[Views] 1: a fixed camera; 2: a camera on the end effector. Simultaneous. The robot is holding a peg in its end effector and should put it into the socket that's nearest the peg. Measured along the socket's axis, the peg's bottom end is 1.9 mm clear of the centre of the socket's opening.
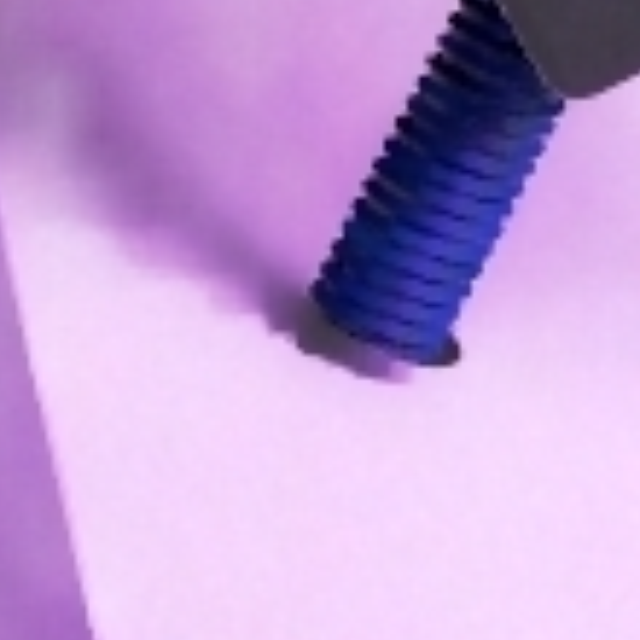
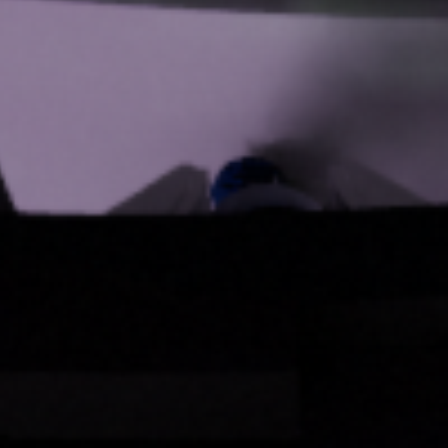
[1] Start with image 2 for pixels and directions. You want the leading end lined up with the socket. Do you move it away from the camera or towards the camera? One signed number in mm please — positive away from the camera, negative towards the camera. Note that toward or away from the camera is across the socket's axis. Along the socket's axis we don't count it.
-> 4.4
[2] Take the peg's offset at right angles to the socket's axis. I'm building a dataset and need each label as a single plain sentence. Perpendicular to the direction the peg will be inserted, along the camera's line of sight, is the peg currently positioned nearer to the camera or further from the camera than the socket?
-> It is positioned nearer to the camera.
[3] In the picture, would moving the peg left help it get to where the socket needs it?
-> No
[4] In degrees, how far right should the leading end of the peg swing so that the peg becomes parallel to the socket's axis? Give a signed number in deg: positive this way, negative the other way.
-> 3
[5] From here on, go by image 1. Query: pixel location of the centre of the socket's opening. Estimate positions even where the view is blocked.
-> x=388, y=321
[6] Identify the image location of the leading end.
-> x=373, y=323
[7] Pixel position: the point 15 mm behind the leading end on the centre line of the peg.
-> x=498, y=80
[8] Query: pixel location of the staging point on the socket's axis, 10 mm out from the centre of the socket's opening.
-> x=471, y=171
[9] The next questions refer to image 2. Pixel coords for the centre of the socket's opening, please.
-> x=299, y=217
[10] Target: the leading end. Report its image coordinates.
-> x=249, y=190
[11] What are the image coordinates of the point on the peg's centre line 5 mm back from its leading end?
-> x=253, y=203
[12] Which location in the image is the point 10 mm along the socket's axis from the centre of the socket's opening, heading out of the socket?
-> x=304, y=244
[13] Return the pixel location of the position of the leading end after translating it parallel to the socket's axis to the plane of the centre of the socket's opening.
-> x=248, y=185
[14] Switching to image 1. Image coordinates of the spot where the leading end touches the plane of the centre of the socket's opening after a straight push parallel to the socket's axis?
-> x=356, y=353
